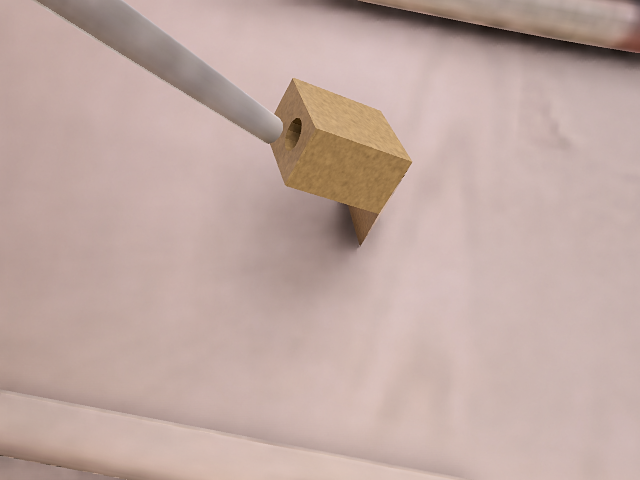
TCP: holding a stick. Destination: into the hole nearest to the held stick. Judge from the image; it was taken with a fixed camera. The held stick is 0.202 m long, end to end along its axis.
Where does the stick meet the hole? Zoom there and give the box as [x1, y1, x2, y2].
[140, 0, 360, 220]
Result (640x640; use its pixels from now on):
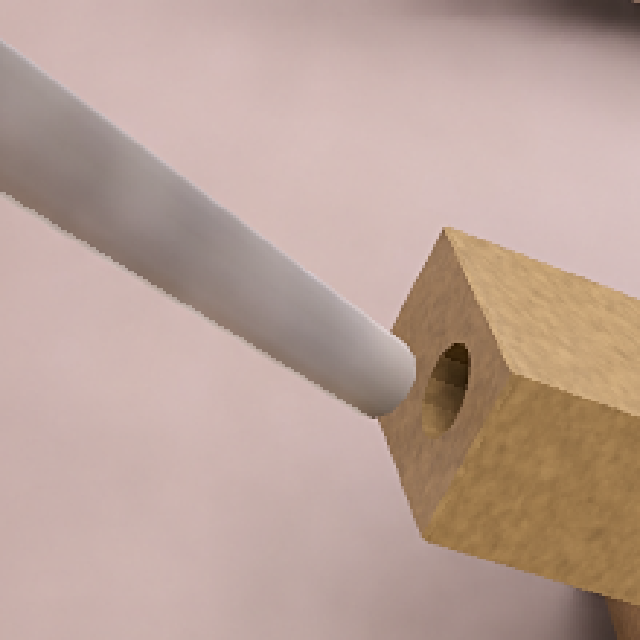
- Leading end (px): [382, 379]
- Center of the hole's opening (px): [445, 391]
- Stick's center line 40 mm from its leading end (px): [81, 175]
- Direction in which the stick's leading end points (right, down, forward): [0.55, 0.29, 0.78]
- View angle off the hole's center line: 67°
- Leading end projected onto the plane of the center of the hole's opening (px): [444, 400]
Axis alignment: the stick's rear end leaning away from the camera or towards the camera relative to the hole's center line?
Towards
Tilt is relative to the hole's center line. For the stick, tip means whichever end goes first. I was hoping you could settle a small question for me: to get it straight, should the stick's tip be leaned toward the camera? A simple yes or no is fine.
Yes
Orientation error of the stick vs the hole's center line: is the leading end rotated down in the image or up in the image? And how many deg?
Down, 11°
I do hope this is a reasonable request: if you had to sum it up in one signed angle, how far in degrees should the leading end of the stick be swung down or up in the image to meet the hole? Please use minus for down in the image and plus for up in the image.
+11°
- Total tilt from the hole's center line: 26°
